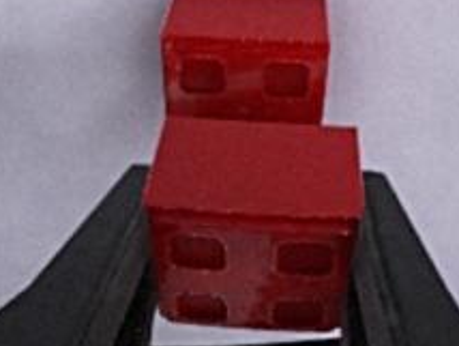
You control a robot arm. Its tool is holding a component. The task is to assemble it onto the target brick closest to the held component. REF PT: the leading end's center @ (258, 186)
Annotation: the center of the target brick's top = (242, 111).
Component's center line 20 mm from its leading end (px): (250, 281)
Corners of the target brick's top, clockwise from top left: (164, 45), (324, 53), (312, 167), (172, 159)
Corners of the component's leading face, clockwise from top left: (163, 114), (358, 125), (339, 243), (175, 234)
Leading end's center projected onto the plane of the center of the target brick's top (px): (262, 124)
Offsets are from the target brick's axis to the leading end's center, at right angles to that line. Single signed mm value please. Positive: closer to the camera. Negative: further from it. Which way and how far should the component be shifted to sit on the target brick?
3.1
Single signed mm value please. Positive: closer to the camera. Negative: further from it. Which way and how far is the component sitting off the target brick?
-3.1
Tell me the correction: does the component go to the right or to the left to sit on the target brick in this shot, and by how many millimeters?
To the left, 4.0 millimeters
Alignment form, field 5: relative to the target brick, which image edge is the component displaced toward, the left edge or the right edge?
Right edge
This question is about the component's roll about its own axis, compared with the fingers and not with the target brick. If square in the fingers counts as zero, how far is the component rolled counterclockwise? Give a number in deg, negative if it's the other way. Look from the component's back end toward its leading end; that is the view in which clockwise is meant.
0
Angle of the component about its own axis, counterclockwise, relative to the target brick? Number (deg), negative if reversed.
0
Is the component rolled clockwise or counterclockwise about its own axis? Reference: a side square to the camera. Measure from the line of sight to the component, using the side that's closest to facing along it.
Counterclockwise
